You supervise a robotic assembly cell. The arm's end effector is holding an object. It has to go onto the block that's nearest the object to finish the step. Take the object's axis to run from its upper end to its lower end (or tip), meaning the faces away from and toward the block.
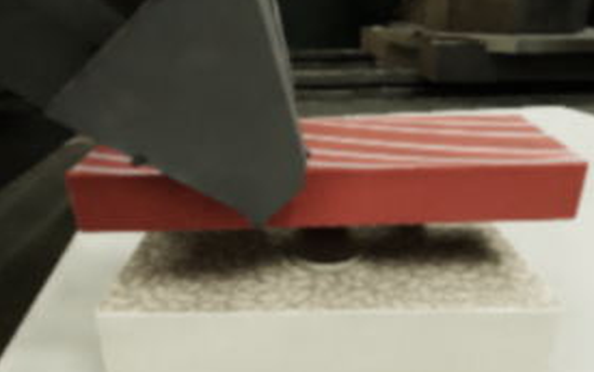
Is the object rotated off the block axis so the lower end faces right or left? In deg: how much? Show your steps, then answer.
Lower end at (325, 191)
10 mm back along its center line: (325, 137)
If it were straight, that would be at (326, 136)
The difference has a component of 0.8 px left
At about 5.98 px/mm, that's 0.8 / 5.98 = 0.1 mm
Its upper end leans asin(0.1 / 10) = 1° that way, so its lower end points right
Answer: 1° right
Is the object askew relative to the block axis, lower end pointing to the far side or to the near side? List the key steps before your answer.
If it were straight, the object would be seen about 67° from end-on
It's seen about 63° from end-on
Its upper end leans 67 - 63 = 4° to the near side, so its lower end points to the far side
Answer: far side
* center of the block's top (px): (325, 242)
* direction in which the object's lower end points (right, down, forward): [0.02, 0.92, 0.39]
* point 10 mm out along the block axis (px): (325, 192)
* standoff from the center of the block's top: 10.3 mm
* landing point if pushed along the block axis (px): (325, 242)
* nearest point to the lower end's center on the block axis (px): (325, 191)
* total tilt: 4°
